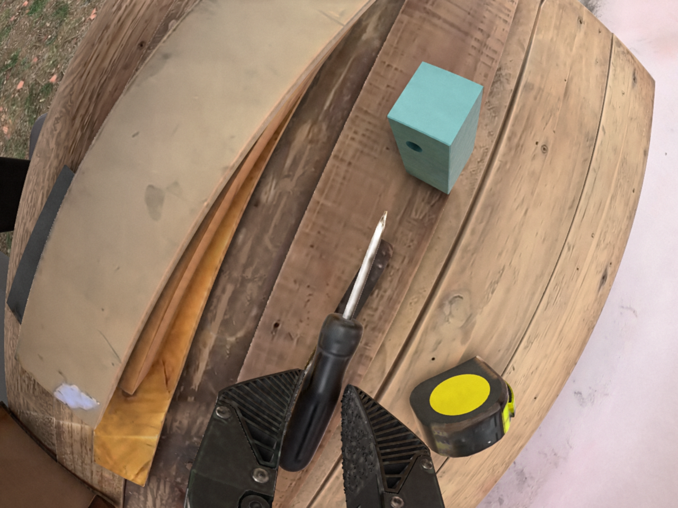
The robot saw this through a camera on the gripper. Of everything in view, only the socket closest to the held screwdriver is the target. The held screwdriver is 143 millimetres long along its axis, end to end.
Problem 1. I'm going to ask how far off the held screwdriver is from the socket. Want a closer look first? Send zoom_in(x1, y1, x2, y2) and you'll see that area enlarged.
zoom_in(310, 110, 480, 280)
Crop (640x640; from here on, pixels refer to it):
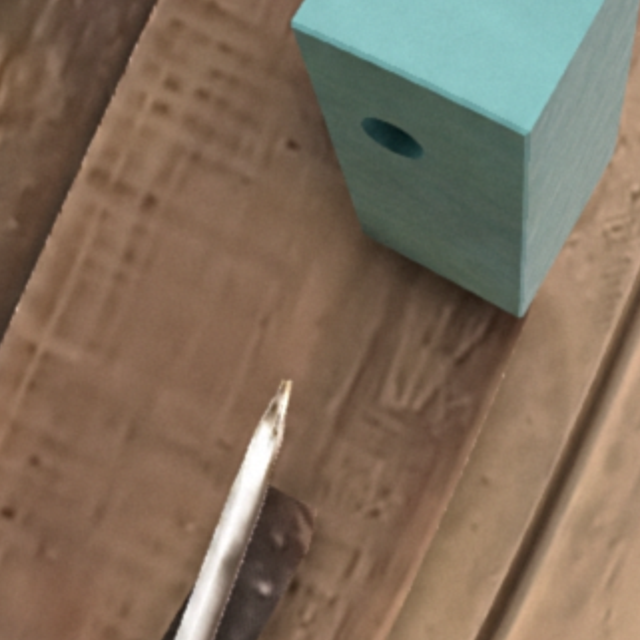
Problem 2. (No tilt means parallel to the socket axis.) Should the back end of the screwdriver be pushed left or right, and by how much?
Left, 11°
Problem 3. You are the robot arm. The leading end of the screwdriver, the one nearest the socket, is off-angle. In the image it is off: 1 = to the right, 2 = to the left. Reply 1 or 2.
2
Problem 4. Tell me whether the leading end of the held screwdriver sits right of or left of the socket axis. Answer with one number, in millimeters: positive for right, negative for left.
4.4
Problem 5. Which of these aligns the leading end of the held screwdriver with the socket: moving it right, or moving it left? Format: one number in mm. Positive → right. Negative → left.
-4.4
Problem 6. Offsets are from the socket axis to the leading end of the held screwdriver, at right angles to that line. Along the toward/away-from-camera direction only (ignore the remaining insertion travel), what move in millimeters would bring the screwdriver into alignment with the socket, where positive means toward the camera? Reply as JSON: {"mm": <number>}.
{"mm": -2.3}
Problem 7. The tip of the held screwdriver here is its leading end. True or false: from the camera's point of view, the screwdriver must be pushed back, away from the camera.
True
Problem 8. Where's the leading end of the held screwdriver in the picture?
(288,380)
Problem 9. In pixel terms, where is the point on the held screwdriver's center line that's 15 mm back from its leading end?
(245,496)
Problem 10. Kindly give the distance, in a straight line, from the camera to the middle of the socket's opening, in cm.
16.2 cm
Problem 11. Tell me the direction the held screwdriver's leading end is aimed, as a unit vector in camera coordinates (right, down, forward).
[0.35, -0.94, -0.01]
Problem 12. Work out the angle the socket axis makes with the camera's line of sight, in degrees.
72
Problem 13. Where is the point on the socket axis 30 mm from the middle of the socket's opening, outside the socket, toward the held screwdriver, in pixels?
(272,335)
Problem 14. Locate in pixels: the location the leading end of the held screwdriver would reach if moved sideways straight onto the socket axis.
(255,363)
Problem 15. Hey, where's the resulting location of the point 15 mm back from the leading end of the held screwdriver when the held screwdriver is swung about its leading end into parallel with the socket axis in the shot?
(223,485)
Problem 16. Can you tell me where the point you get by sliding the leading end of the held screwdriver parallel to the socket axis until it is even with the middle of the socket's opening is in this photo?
(425,151)
